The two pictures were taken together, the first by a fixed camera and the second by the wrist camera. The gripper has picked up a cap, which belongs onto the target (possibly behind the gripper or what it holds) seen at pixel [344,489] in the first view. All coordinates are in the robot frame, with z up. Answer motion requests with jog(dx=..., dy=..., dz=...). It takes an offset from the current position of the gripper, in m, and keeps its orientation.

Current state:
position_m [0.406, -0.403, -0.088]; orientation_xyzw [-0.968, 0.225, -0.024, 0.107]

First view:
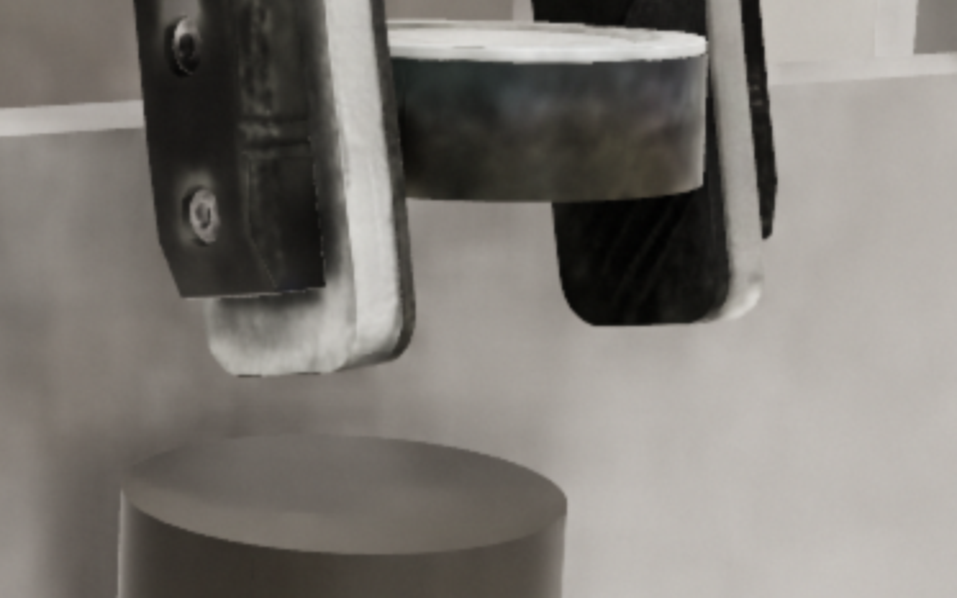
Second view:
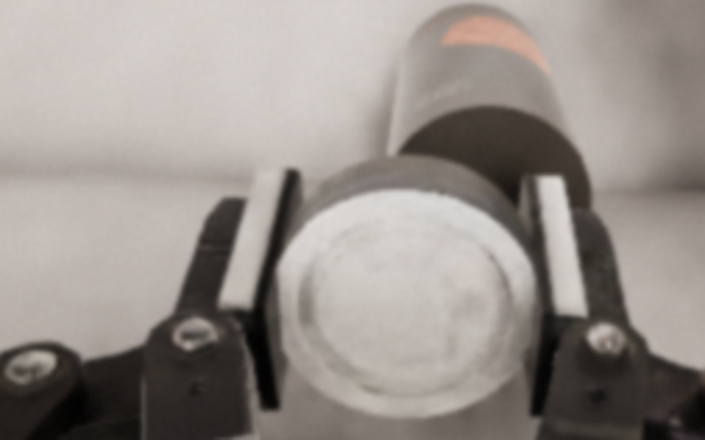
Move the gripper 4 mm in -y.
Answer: jog(dx=0.000, dy=-0.004, dz=0.000)
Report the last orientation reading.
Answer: [-0.968, 0.225, -0.024, 0.107]
